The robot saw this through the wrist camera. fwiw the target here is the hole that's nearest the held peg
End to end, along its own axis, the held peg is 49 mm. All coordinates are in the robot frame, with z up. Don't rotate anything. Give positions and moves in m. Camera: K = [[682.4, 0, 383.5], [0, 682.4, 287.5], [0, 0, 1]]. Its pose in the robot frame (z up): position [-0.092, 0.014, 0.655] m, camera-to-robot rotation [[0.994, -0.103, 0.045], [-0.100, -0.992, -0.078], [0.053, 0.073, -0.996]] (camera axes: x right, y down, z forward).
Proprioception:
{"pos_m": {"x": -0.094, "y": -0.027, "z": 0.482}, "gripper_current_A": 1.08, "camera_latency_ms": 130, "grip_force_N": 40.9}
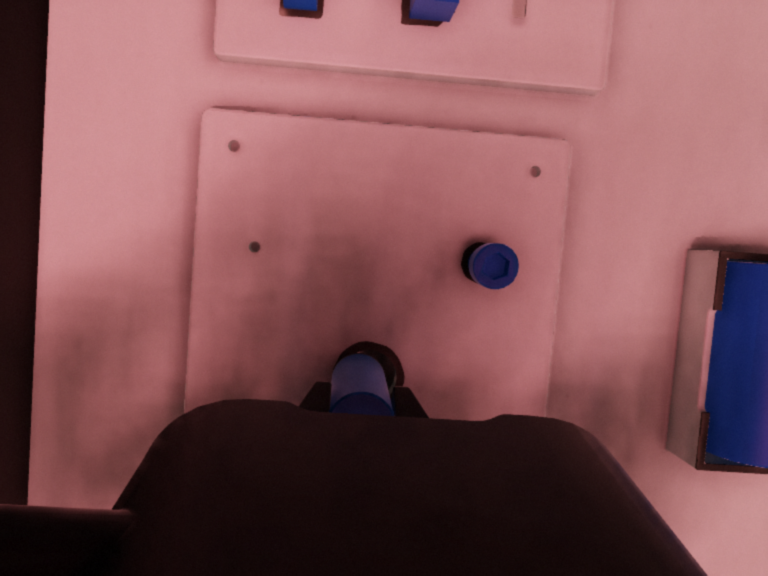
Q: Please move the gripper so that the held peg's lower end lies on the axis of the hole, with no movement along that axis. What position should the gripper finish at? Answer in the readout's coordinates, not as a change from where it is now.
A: {"x": -0.091, "y": -0.027, "z": 0.482}
